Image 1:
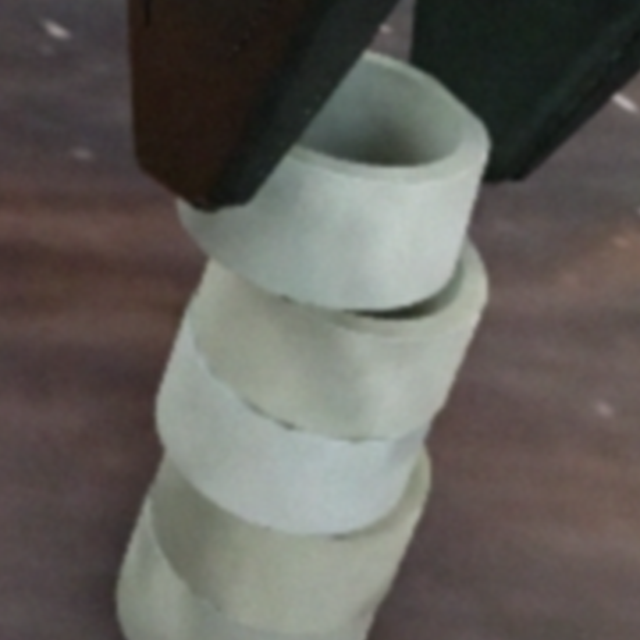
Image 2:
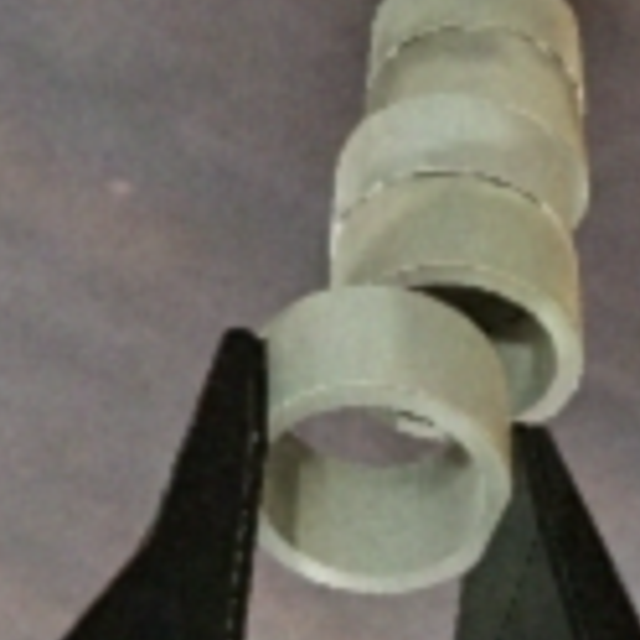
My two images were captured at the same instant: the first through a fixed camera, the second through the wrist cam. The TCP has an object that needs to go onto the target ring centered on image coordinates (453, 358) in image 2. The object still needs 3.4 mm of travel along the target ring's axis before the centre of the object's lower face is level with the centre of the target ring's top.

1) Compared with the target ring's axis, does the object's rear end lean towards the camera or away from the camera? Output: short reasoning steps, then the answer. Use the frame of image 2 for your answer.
Leading end at (374, 386)
10 mm back along its center line: (370, 489)
If it were straight, that would be at (367, 498)
The difference has a component of 9.0 px towards the camera
At about 8.69 px/mm, that's 9.0 / 8.69 = 1.0 mm
Its rear end leans asin(1.0 / 10) = 6° that way, so its leading end points away from the camera
So: towards
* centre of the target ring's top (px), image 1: (359, 244)
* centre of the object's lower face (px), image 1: (316, 229)
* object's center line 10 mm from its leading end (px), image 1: (348, 109)
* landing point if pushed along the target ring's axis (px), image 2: (376, 352)
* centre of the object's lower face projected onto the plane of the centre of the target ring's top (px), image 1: (303, 265)

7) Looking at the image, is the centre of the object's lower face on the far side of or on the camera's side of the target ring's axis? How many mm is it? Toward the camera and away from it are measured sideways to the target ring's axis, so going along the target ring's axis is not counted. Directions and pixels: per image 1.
5.3 mm to the camera's side

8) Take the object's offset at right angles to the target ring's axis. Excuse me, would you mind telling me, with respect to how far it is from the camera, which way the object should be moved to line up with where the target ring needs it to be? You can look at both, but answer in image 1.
Farther from the camera
